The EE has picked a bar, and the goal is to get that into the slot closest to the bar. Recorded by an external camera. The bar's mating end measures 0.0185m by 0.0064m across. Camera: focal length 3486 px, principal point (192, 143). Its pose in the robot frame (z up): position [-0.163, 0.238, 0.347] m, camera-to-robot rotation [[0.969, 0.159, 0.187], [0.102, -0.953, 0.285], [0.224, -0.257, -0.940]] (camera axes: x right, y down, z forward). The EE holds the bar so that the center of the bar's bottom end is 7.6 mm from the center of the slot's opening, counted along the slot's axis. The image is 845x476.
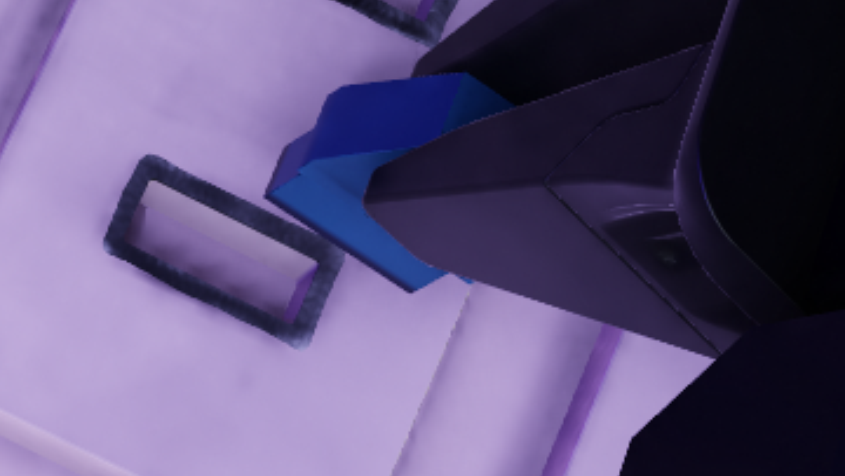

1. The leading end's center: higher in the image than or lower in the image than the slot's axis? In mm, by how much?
higher, 1.9 mm
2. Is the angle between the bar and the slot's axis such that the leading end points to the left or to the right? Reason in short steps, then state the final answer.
Leading end at (347, 220)
10 mm back along its center line: (401, 188)
If it were straight, that would be at (374, 196)
The difference has a component of 28.2 px to the right
At about 9.95 px/mm, that's 28.2 / 9.95 = 2.8 mm
Its rear end leans asin(2.8 / 10) = 16° that way, so its leading end points to the left
Answer: left
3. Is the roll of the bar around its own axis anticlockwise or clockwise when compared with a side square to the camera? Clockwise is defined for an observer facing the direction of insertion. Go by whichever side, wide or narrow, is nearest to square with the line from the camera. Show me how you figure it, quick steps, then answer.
Across its leading end, its midline runs from (273, 171) to (420, 269)
Square to the camera, that would run from (299, 141) to (395, 300)
So it's rolled about 31° anticlockwise
Answer: anticlockwise
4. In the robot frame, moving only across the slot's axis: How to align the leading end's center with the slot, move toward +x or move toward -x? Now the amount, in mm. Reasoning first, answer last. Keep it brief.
Move to the right ≈ -11.0 mm, along [0.99, 0.10, 0.00]
Move toward the bottom of the picture ≈ 1.9 mm, along [0.10, -0.99, 0.00]
x: -11.0 × 0.99 + 1.9 × 0.1 = -10.7 mm
Answer: -x, 10.7 mm
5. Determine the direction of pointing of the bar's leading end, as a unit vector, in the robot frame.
[-0.27, -0.14, -0.95]
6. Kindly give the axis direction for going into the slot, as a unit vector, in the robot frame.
[0.00, 0.00, -1.00]
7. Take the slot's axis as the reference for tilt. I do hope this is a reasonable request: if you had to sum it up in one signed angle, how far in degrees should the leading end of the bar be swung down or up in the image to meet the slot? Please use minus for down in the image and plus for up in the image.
+6°
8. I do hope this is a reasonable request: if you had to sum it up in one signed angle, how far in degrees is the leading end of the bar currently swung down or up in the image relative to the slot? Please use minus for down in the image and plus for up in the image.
-6°
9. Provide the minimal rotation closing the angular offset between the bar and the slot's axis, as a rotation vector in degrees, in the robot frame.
[8, -16, 0]
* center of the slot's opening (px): (222, 250)
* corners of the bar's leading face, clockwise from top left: (283, 146), (430, 243), (410, 294), (262, 197)
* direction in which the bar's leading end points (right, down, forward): [-0.49, 0.33, 0.81]
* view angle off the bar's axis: 38°
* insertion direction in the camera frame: [-0.22, 0.26, 0.94]
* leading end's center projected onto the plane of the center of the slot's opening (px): (327, 238)
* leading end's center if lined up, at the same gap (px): (240, 233)
